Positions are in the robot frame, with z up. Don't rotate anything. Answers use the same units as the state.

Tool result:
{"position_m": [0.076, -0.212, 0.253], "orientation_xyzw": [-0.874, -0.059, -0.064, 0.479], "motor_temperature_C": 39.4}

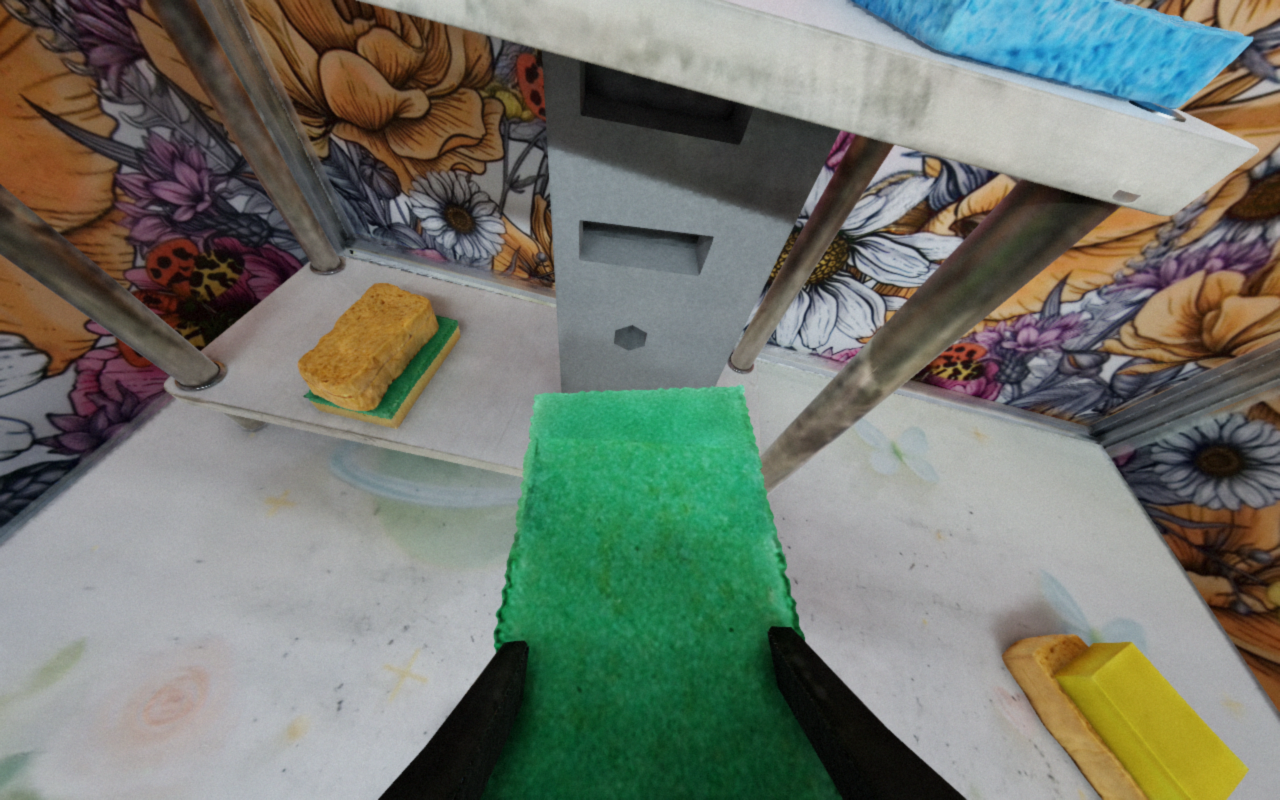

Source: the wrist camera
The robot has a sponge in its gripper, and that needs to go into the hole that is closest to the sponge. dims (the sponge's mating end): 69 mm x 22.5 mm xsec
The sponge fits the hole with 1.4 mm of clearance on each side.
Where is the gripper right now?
[0.076, -0.212, 0.253]
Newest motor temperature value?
39.4 C
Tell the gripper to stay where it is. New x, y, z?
[0.076, -0.212, 0.253]
